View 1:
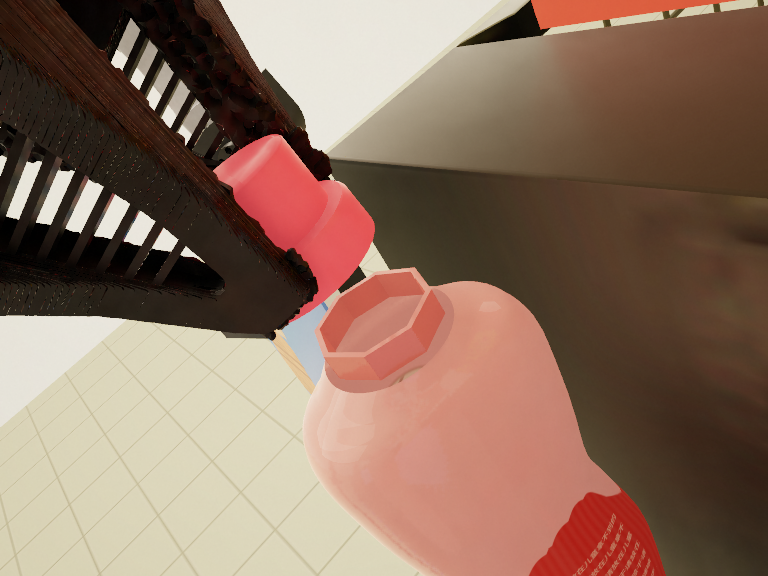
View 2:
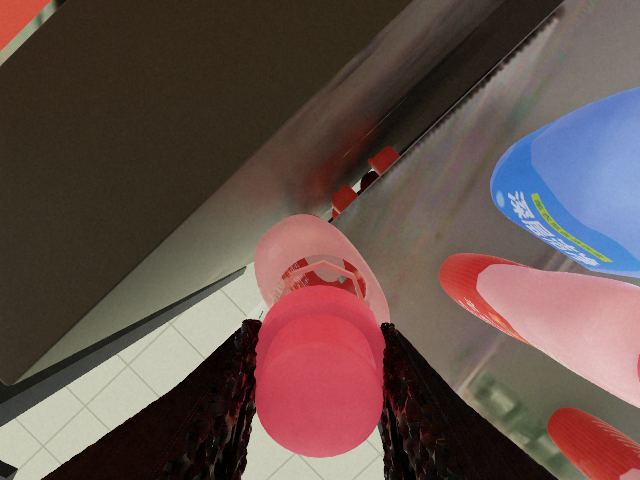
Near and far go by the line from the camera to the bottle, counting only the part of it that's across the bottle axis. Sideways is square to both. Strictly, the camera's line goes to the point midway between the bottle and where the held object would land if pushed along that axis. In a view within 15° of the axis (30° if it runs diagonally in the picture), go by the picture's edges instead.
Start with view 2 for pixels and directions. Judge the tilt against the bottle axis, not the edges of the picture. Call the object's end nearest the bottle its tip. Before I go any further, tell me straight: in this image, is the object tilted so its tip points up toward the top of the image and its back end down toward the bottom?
Yes
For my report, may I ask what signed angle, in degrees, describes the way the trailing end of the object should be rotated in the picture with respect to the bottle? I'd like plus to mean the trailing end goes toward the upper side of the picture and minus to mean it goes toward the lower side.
+7°
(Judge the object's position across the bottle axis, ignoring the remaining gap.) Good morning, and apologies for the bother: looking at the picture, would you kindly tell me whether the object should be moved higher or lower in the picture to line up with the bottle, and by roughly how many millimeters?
Higher, by 7.5 mm
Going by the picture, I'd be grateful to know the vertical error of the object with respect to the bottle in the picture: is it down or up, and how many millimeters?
Down, 7.5 mm
